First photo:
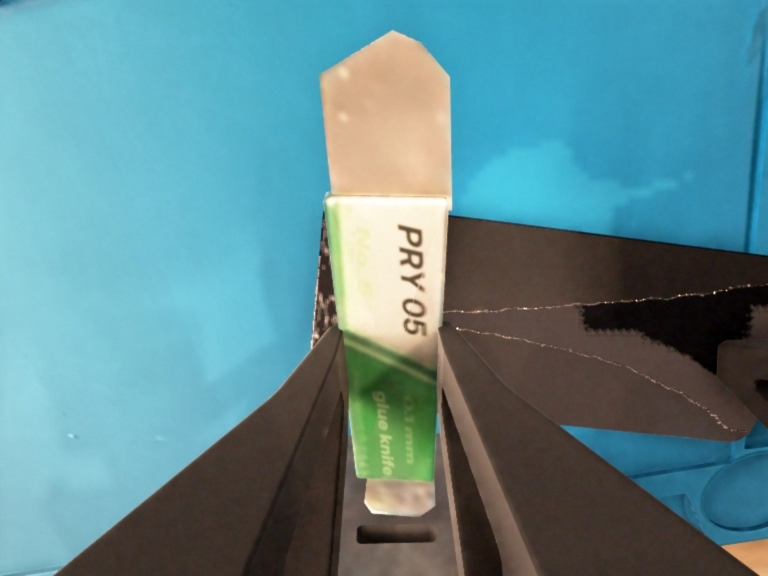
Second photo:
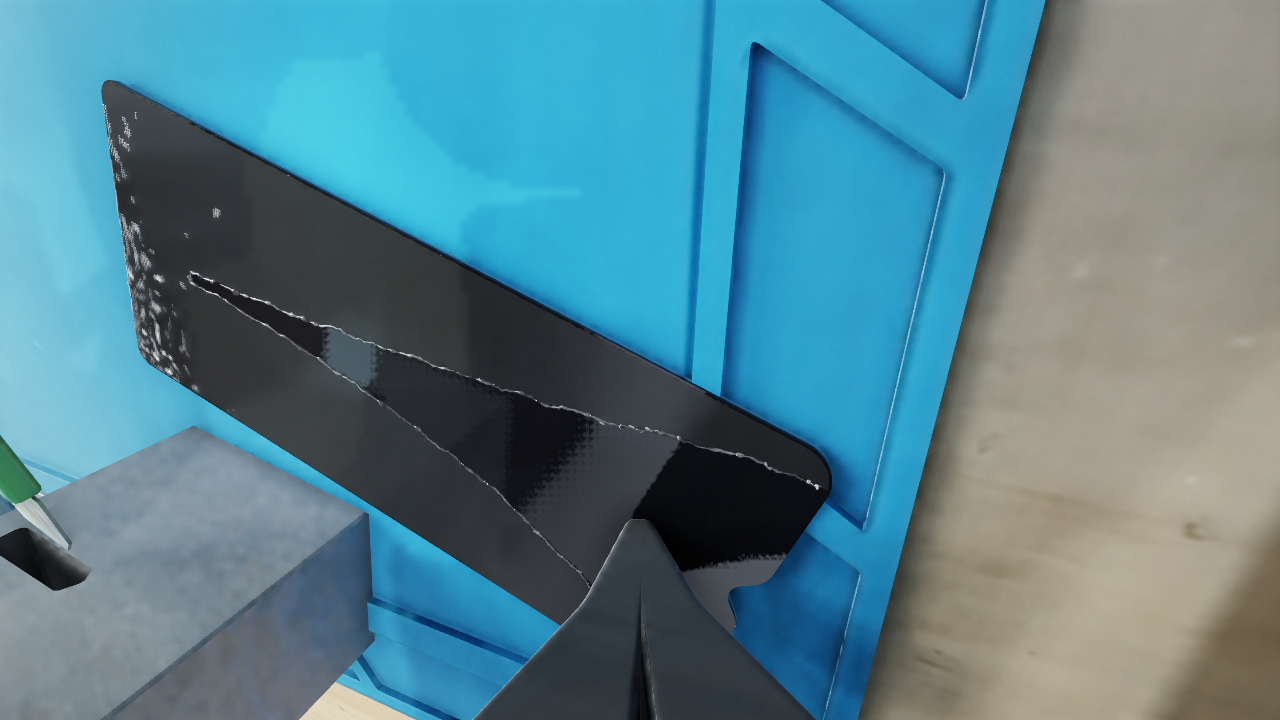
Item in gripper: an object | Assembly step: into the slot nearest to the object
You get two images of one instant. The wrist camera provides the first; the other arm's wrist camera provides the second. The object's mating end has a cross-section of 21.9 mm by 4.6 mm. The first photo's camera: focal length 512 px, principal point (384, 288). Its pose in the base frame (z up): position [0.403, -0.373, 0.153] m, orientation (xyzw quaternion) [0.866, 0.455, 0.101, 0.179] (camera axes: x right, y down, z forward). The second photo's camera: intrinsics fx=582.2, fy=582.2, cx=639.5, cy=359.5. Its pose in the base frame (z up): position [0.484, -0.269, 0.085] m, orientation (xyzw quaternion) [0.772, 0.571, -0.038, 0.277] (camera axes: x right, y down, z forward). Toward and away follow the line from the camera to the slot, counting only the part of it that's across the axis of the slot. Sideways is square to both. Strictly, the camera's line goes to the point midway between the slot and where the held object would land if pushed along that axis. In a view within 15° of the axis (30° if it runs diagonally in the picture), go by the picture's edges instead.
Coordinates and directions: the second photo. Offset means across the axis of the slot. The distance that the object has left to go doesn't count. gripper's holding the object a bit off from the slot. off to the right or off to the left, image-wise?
to the right
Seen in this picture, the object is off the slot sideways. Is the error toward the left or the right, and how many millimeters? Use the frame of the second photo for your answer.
Toward the right, 2.5 mm
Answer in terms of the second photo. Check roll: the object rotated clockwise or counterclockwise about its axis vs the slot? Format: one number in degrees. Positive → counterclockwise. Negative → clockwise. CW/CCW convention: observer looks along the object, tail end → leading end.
-3
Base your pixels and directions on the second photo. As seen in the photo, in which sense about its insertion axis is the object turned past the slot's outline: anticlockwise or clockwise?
clockwise
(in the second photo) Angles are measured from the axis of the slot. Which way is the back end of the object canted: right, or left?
It's canted left.
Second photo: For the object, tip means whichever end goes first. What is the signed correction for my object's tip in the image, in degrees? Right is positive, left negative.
-9°
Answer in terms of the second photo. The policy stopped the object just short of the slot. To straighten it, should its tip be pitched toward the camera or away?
Its tip should be pitched toward the camera.
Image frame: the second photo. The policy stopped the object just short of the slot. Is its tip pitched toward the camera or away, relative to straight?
Its tip is pitched away from the camera.
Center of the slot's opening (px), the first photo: (397, 533)
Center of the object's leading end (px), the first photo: (397, 515)
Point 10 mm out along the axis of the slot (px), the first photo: (397, 508)
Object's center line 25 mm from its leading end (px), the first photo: (397, 459)
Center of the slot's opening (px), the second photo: (41, 558)
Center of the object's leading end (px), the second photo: (51, 536)
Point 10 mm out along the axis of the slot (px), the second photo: (25, 523)
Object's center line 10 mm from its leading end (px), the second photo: (25, 505)
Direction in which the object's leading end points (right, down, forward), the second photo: [-0.11, 0.79, 0.60]
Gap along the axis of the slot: 4.2 mm
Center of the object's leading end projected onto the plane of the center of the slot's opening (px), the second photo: (57, 550)
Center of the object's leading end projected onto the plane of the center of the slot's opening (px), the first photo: (397, 526)
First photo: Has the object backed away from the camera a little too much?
Yes
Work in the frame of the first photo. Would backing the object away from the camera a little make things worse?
Yes
